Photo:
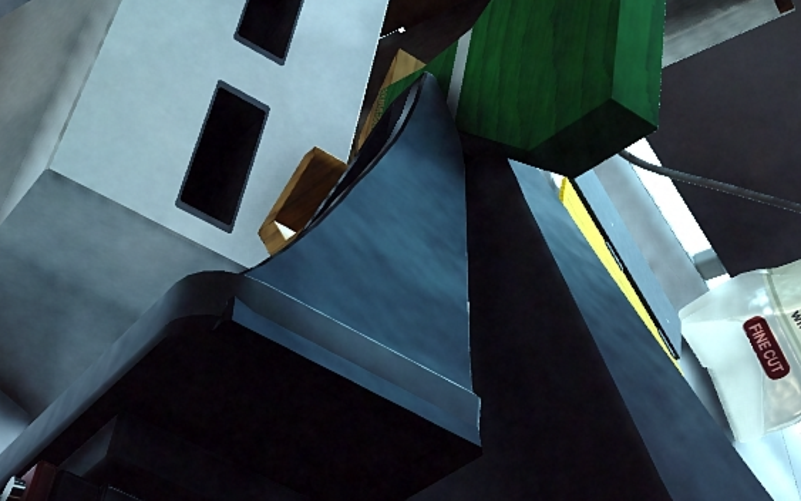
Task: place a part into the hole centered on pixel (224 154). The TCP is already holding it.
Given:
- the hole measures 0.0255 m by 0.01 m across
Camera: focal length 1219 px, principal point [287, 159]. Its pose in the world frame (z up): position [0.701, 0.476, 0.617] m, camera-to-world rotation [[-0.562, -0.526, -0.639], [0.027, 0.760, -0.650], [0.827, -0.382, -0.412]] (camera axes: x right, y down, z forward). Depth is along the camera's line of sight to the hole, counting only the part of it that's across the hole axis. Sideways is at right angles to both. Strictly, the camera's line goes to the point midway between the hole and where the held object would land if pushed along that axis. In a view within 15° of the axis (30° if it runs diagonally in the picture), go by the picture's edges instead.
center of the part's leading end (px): [274, 241]
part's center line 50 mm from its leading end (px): [457, 107]
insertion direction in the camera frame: [-0.48, 0.42, 0.77]
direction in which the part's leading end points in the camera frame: [-0.51, 0.42, 0.75]
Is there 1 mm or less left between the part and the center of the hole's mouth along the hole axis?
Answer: no
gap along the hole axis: 0.0057 m
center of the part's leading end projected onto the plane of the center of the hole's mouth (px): [258, 254]
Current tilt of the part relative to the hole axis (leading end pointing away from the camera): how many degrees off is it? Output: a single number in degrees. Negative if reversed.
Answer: -1
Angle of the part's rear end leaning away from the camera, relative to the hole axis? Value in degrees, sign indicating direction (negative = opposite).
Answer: +1
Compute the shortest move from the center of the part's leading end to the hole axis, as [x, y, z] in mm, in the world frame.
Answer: [8.9, -16.7, -0.8]
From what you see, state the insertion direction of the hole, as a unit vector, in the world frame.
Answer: [-0.44, -0.20, -0.88]
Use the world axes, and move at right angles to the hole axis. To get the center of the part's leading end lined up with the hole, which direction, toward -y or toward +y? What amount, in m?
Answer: -y, 0.0167 m
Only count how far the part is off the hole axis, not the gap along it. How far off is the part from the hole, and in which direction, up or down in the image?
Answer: 16.9 mm down
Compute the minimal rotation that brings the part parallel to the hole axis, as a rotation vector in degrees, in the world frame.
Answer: [-1, 2, 0]
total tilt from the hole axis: 2°
